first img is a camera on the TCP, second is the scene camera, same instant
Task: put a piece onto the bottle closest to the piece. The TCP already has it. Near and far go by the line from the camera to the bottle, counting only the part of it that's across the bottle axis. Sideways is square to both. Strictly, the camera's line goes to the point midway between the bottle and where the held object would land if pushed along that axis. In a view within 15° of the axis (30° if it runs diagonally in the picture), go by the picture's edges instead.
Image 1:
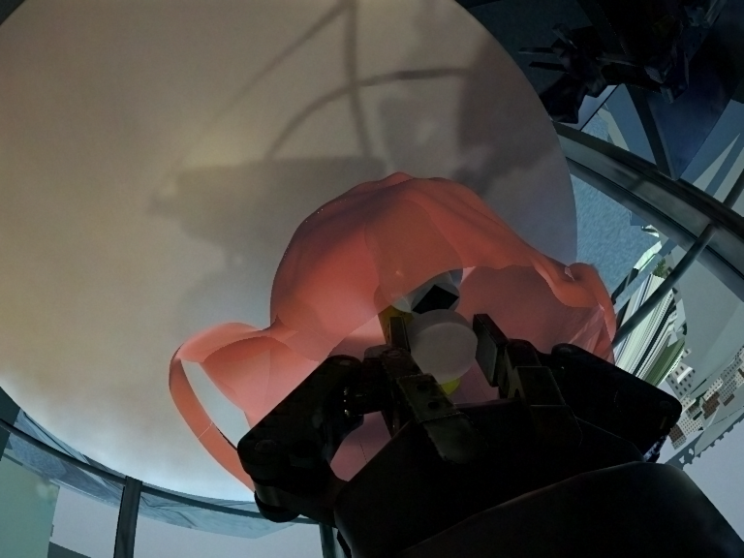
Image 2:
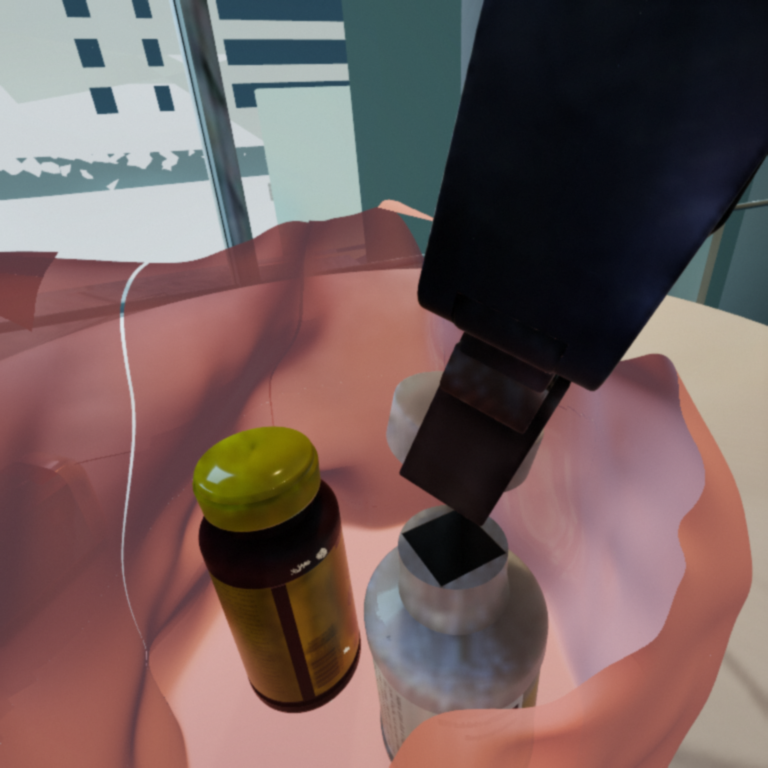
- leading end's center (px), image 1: x=436, y=341
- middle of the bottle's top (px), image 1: x=435, y=303
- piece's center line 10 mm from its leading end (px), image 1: x=440, y=353
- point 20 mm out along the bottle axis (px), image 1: x=447, y=327
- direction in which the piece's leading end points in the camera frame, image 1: [-0.07, -0.40, 0.91]
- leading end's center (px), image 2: x=457, y=444
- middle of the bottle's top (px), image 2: x=452, y=542
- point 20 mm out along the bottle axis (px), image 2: x=451, y=487
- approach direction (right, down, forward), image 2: [0.08, 0.88, 0.46]
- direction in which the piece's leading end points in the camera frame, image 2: [-0.16, 0.87, 0.46]
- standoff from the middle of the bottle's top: 27 mm
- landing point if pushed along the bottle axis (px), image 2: x=458, y=520
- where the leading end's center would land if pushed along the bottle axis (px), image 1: x=421, y=307
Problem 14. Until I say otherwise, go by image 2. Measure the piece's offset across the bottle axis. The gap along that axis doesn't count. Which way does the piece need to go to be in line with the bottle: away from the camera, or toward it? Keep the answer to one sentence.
It needs to go toward the camera.
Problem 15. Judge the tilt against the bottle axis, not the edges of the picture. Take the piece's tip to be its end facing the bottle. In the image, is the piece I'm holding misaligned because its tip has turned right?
No
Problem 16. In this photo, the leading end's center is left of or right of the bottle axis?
right
